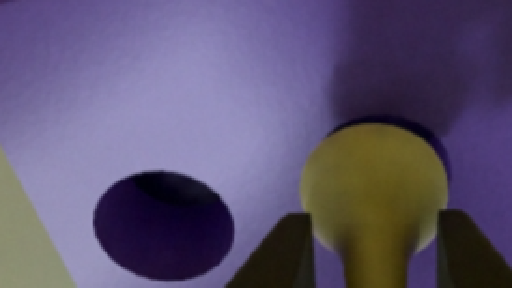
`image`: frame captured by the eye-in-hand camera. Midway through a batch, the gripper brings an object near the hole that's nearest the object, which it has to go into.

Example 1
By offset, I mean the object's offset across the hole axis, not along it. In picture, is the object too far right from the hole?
No
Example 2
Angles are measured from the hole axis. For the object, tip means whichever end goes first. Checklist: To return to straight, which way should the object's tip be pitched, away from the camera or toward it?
The tip should be pitched 3.4° away from the camera.
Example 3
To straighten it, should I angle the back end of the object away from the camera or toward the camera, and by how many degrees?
Toward the camera, 3.4 degrees
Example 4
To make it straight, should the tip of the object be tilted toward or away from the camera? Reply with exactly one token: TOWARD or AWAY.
AWAY
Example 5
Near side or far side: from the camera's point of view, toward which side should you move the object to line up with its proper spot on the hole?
Far side
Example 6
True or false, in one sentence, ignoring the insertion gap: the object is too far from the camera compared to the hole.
False, it is not too far from the camera.
